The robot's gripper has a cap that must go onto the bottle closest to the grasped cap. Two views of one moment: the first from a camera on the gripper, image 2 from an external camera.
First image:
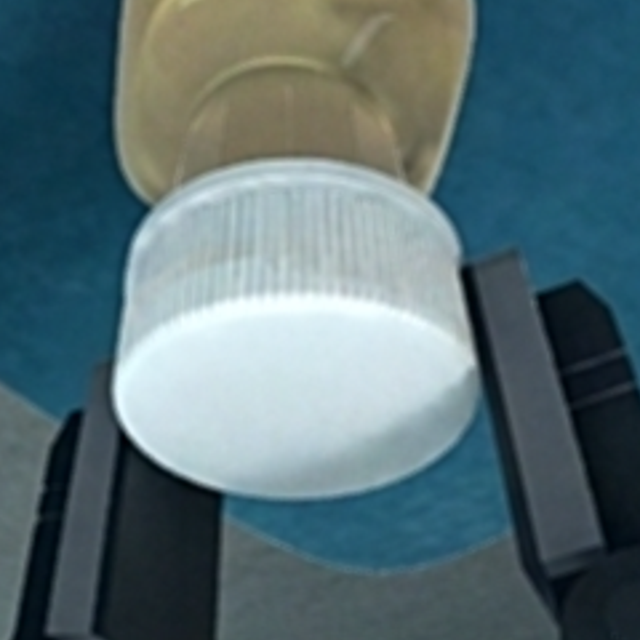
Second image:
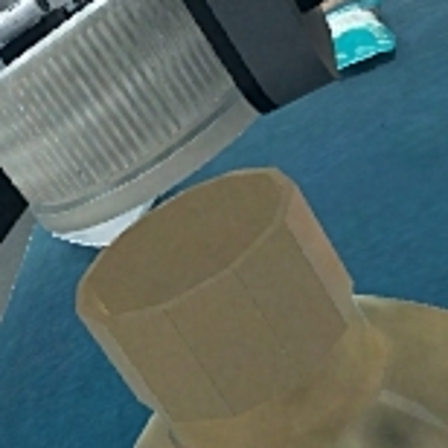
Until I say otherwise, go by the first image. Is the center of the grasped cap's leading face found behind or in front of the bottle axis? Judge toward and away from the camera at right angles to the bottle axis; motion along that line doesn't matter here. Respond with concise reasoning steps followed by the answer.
The first image: leading end at (295, 284), bottle at (291, 256)
The second image: leading end at (157, 138), bottle at (177, 237)
Let g be the gap along the axis, d the offset away from the first image's camera, and s the offset to the right in the first image
s ≈ 0.4 mm
In the first image it looks 3.3 mm out along the axis: 0.66 g + 0.75 d = 3.3
In the second image it looks 12.4 mm out along the axis: 0.93 g - 0.24 d - 0.28 s = 12.4
Solving: g = 11.9 mm, d = -6.1 mm
Answer: In front

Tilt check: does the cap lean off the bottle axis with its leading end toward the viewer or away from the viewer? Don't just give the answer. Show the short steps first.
If it were straight, the cap would be seen about 43° from end-on
It's seen about 47° from end-on
Its tail end leans 47 - 43 = 4° away from the viewer, so its leading end points toward the viewer
Answer: Toward

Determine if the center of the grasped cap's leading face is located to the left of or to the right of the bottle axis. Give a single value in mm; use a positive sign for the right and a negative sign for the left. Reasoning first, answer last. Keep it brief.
Leading end at (295, 284), bottle at (291, 256)
Gap along the axis ≈ 11.9 mm
Pushed straight on, it lands at (294, 219)
Its miss has a component of 3.6 px to the right
Scale that way ≈ 8.01 px/mm
Offset = 3.6 / 8.01 = 0.4 mm
Answer: 0.4
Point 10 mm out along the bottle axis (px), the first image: (292, 310)
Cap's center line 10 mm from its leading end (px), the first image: (296, 353)
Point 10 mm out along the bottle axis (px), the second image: (137, 175)
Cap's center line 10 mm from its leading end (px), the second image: (113, 76)
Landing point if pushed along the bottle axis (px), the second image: (202, 210)
